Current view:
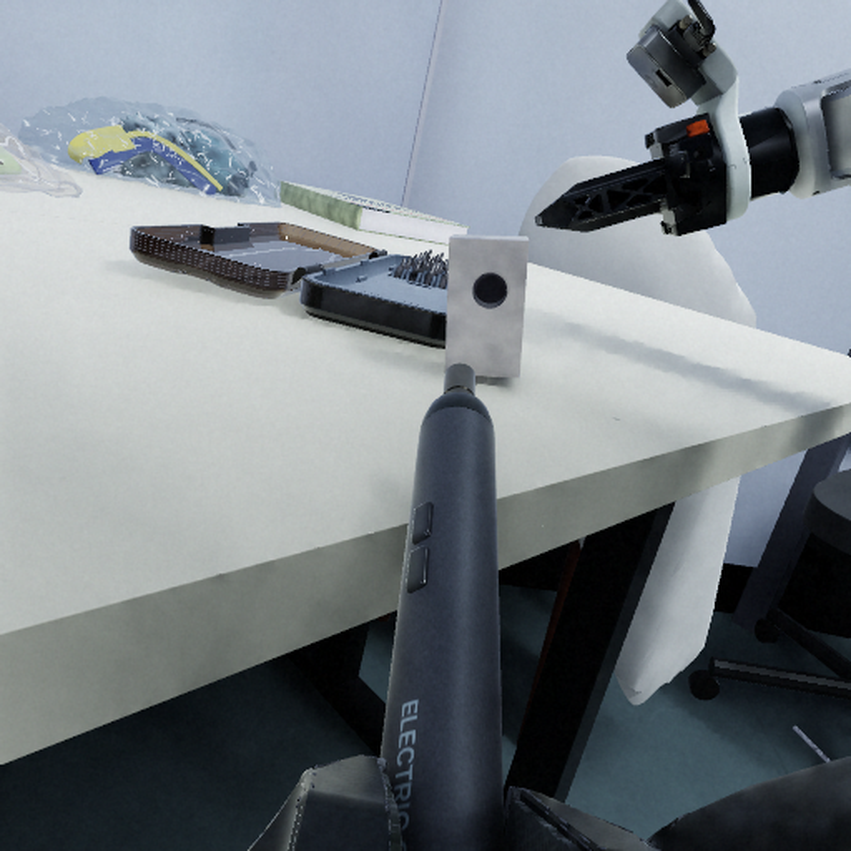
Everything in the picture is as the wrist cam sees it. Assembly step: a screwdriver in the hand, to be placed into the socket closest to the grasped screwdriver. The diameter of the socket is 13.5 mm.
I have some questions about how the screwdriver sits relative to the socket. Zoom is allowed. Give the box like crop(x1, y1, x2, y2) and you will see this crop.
crop(410, 200, 650, 440)
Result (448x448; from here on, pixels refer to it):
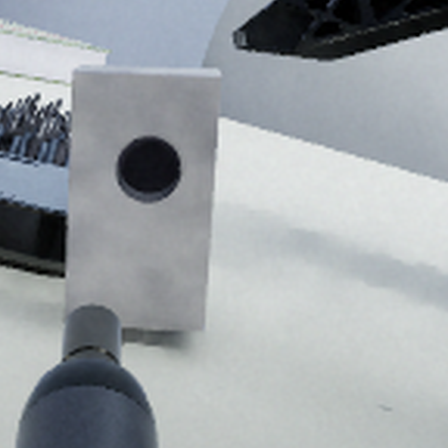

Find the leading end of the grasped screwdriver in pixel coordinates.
(92, 327)

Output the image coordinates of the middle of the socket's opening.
(148, 170)

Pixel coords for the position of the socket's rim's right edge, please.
(181, 170)

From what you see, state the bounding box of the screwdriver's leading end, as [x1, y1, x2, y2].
[63, 302, 121, 351]

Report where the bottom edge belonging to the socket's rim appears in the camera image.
(147, 203)

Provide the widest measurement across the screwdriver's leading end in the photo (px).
58 px

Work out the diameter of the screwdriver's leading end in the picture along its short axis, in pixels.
49 px

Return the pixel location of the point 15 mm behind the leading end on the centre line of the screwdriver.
(89, 394)

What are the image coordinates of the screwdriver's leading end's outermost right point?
(122, 327)

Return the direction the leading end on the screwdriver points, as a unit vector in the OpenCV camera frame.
[0.07, -0.60, 0.80]

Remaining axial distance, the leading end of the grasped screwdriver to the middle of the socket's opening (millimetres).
Unclear when looking along the axis: about 88 to 116 mm. A side view would settle it.

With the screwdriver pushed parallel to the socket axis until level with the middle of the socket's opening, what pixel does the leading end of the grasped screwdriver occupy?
(122, 205)

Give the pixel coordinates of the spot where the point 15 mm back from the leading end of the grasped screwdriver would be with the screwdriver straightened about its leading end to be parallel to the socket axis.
(85, 357)

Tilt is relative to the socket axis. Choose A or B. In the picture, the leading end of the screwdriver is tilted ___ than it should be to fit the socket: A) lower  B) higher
B

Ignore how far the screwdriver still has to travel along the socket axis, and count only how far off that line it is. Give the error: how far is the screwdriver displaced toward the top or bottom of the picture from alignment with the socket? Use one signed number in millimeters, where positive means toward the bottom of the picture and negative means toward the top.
+7 mm

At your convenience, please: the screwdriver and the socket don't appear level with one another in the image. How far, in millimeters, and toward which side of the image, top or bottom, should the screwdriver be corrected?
Toward the top, 7 mm

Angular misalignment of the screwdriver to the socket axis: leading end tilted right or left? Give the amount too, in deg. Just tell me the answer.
Left, 2°
